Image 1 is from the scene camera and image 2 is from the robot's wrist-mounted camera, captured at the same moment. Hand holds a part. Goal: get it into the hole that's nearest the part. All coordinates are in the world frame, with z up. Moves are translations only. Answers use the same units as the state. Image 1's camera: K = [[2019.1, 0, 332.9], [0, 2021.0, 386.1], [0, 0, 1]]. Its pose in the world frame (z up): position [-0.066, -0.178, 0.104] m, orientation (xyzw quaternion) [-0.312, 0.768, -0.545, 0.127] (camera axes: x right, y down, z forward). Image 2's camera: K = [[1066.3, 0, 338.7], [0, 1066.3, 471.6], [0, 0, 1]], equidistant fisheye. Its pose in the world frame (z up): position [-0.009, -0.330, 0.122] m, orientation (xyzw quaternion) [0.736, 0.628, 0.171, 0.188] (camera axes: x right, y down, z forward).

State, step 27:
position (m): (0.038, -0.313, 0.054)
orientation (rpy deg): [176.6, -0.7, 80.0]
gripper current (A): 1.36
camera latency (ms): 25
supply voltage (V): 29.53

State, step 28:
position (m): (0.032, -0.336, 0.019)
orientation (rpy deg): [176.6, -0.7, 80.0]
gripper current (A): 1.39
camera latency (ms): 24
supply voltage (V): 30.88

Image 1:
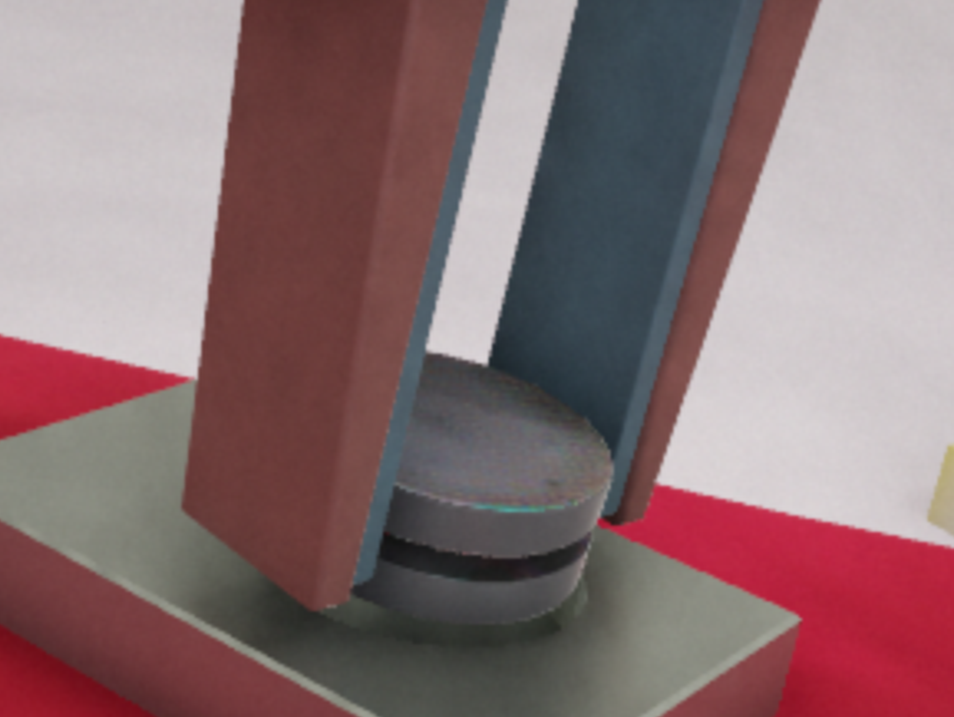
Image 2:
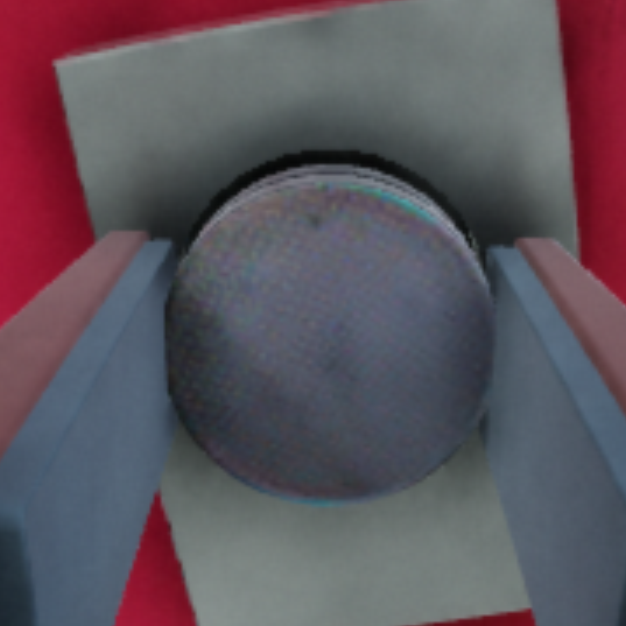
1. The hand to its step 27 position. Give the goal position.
(0.038, -0.313, 0.054)
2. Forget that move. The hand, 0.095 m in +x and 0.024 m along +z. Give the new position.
(0.127, -0.336, 0.043)
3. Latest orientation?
[176.6, -0.7, 80.0]
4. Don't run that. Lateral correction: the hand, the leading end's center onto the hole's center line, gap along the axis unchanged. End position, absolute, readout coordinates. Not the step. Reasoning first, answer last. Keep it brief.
Now at (0.032, -0.336, 0.019)
Move by (-0.001, 0.000, 0.000)
x: 0.032 - 0.001 = 0.031
y: -0.336 + 0.000 = -0.336
z: 0.019 + 0.000 = 0.019
Answer: (0.031, -0.336, 0.019)
